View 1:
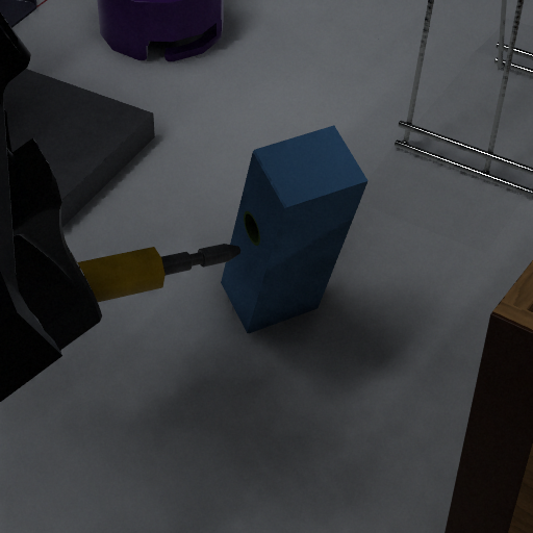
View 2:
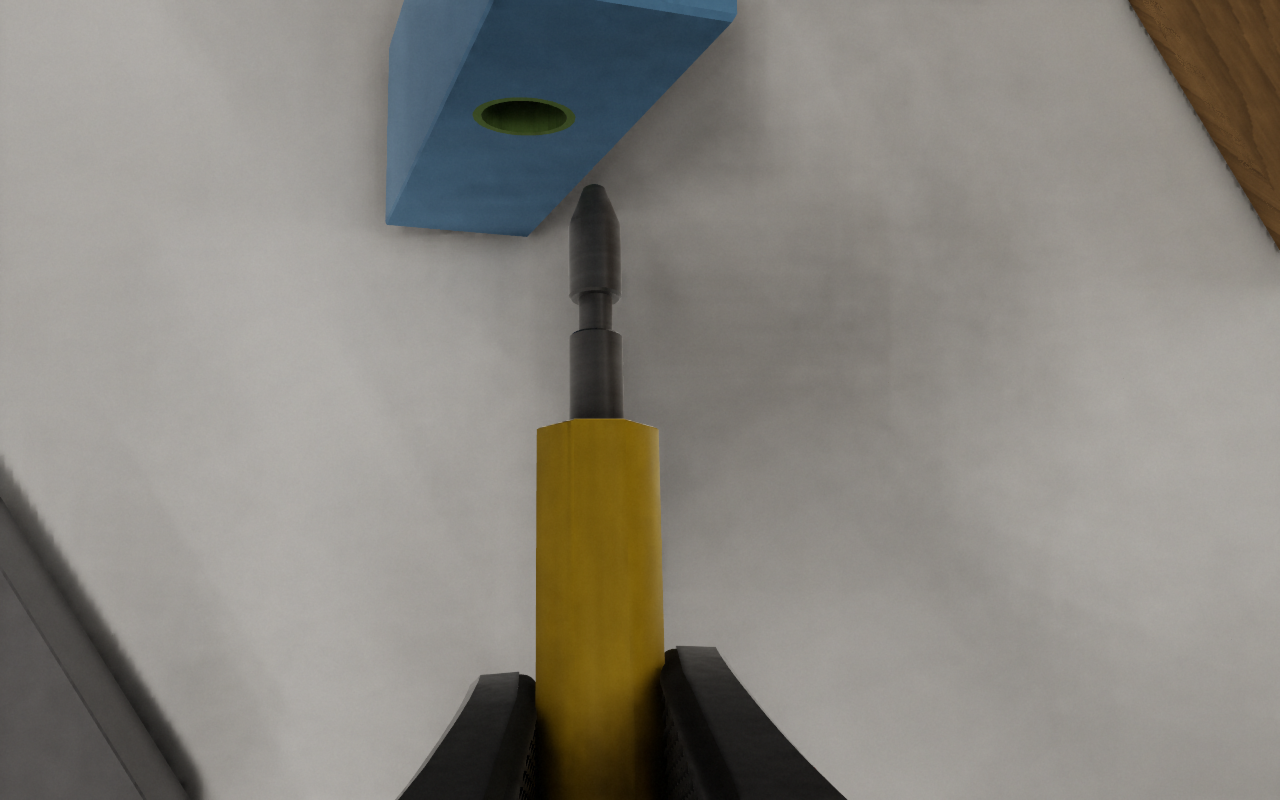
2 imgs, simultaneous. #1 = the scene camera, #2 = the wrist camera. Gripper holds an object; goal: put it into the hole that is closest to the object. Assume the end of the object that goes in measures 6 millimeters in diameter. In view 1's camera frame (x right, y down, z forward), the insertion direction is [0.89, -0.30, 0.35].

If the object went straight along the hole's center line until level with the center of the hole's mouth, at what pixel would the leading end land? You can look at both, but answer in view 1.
x=263, y=241
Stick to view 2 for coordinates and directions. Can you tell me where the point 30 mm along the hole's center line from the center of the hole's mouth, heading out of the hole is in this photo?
x=522, y=370
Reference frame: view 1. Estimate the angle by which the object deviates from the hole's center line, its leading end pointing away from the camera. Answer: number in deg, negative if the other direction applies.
7
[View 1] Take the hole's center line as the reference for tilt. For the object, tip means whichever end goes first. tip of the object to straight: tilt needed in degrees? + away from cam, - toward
-7°
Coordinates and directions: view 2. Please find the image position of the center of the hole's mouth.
x=524, y=117
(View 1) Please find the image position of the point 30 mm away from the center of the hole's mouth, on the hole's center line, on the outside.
x=168, y=255
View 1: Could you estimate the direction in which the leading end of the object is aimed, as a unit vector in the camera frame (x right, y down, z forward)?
[0.87, -0.19, 0.45]
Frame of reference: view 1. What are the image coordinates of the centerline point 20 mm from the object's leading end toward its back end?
x=183, y=261
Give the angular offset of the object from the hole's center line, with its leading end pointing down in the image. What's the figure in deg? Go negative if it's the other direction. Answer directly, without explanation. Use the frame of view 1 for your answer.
6
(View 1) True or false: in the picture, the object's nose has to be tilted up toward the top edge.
True
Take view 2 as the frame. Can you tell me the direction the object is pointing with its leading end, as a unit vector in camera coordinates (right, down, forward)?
[-0.02, -0.96, 0.27]
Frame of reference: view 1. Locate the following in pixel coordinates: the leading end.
x=239, y=249
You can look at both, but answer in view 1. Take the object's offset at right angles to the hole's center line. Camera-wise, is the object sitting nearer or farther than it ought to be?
nearer
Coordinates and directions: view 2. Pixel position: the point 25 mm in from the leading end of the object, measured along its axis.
x=596, y=394
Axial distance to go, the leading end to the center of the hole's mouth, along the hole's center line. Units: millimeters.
9 mm
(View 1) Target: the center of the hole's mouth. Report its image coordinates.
x=251, y=228
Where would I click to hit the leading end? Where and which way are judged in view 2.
x=594, y=187
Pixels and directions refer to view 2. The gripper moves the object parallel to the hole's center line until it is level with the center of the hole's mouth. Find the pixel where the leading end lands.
x=594, y=115
